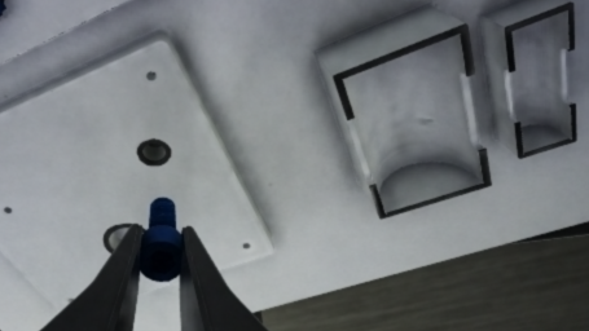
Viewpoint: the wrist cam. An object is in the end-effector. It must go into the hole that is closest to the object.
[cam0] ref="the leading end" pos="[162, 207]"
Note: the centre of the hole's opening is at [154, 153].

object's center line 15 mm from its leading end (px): [161, 234]
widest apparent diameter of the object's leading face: 25 px
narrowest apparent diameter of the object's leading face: 22 px
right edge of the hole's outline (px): [165, 153]
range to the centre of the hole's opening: 16.0 cm

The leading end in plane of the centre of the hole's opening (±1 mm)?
no
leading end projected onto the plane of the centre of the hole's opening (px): [165, 160]
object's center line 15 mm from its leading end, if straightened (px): [160, 242]

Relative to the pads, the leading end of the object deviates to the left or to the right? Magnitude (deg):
0°

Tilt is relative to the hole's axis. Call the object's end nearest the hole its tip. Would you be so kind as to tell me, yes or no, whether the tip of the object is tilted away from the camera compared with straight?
Yes

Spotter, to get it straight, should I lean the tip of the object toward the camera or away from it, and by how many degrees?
Toward the camera, 13°

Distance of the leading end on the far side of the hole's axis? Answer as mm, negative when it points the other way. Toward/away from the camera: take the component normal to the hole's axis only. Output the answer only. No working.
3

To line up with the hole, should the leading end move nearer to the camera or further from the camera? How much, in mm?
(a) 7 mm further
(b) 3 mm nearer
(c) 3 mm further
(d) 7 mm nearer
b
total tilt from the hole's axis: 13°
